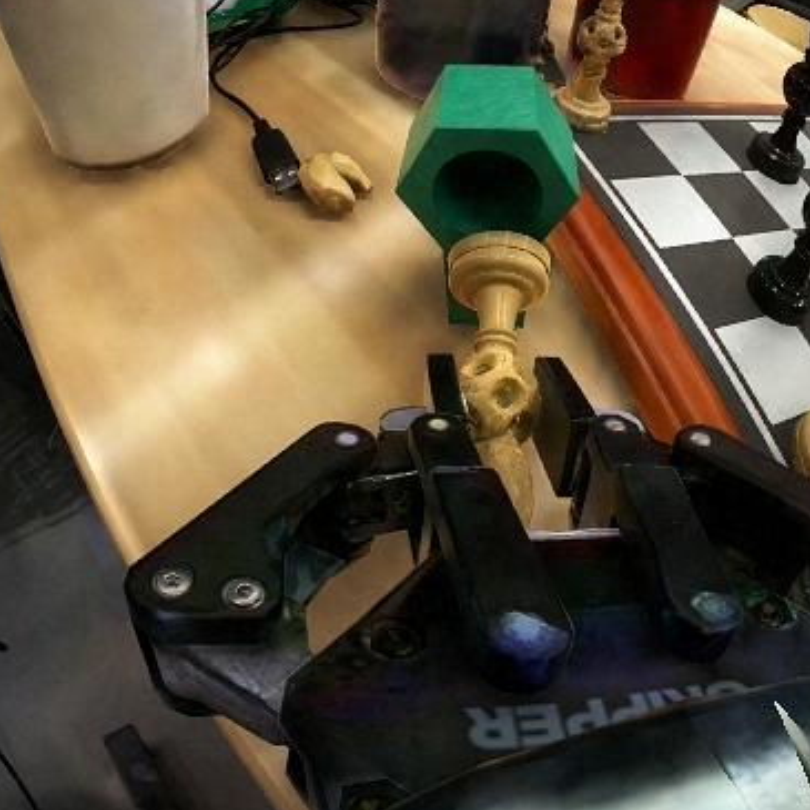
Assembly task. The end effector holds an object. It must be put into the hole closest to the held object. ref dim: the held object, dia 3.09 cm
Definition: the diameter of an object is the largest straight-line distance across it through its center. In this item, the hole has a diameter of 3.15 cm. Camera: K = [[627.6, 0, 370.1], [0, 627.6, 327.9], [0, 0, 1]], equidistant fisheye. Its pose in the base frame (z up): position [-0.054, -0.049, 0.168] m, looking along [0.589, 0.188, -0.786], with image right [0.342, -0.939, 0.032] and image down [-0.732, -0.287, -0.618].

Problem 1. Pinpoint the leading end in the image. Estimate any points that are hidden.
[498, 261]
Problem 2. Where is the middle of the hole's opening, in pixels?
[487, 196]
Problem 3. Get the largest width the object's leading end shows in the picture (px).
102
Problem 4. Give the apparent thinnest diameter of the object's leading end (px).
58
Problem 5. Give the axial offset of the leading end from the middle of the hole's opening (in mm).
3.7
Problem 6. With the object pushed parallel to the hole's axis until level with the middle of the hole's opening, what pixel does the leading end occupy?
[499, 253]
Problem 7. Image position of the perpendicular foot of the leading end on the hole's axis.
[486, 204]
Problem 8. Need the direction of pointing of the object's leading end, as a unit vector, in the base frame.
[0.96, 0.23, 0.19]
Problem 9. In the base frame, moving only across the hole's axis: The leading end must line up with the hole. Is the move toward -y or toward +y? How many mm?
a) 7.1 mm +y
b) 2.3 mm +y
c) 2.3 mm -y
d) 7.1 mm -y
a
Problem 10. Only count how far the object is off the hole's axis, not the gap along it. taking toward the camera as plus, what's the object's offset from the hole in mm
-21.9 mm
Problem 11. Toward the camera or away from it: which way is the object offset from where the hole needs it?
Away
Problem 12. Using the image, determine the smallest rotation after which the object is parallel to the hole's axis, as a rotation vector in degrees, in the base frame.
[-2, 11, -3]
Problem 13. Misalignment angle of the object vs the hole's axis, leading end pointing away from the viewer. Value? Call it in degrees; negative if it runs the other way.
-11
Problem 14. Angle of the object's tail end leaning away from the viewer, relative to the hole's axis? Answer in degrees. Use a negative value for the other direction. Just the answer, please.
11
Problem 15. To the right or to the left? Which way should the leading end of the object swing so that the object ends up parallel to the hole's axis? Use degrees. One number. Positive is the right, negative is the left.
2
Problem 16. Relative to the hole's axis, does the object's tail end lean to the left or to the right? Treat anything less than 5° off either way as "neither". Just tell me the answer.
neither
